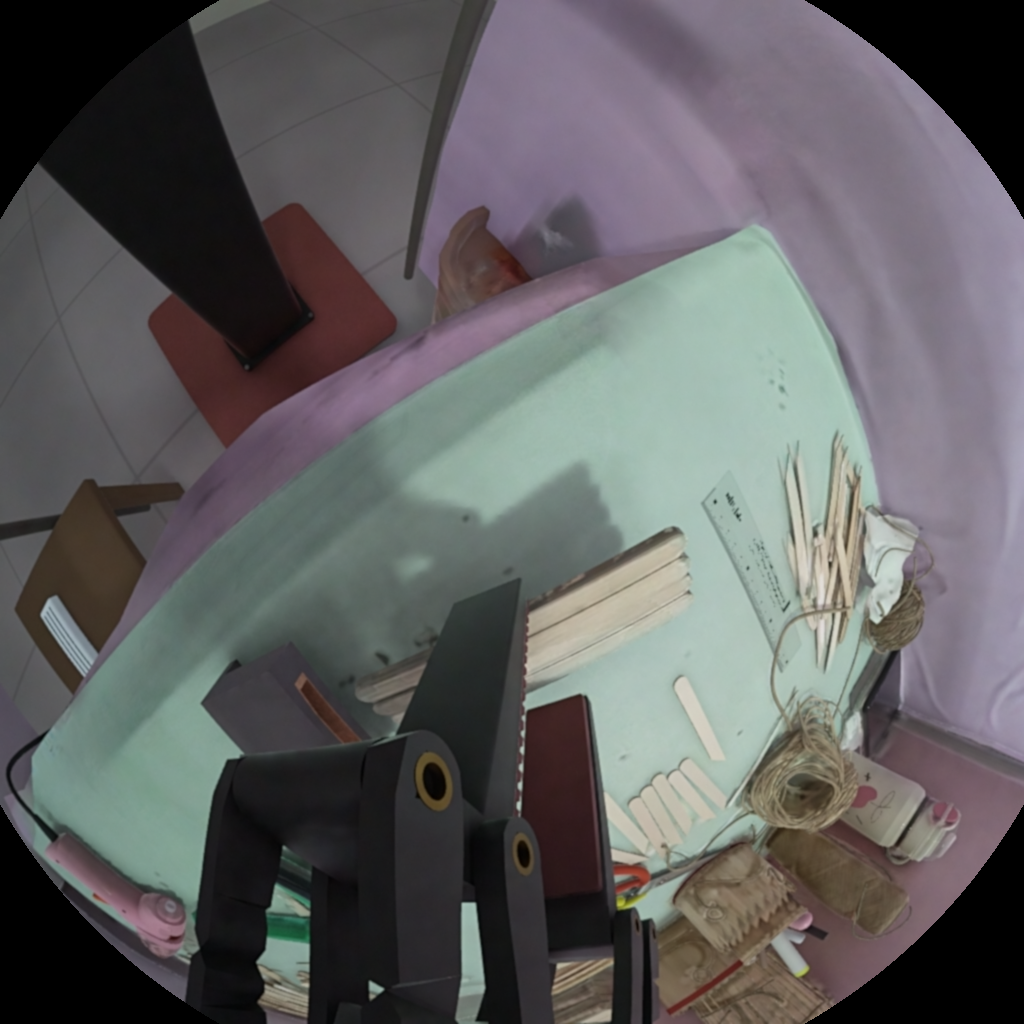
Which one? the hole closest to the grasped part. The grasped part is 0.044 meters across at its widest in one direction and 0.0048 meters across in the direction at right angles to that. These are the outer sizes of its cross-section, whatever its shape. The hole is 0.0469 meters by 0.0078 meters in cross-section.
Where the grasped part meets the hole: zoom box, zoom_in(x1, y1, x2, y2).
zoom_in(220, 410, 750, 940)
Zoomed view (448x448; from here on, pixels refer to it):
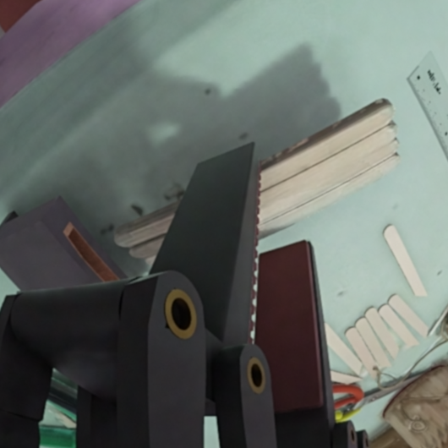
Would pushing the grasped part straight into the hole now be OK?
No. Twist the grasped part 24 degrees clockwise, as seen from its tail end. Shift the grasped part 0.2 cm toward the bottom of the picture and 1.3 cm nearer to the camera. Then slide it straight in.
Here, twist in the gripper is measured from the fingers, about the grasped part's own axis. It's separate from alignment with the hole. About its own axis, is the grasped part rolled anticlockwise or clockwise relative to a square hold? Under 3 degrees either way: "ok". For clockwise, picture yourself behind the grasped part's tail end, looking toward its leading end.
anticlockwise
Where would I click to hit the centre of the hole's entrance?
(107, 275)
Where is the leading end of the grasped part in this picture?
(142, 257)
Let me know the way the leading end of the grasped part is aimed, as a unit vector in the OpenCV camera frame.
[-0.89, 0.46, 0.04]
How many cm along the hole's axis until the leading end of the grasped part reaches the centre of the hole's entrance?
1.2 cm
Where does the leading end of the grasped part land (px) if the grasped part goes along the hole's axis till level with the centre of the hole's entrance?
(120, 265)
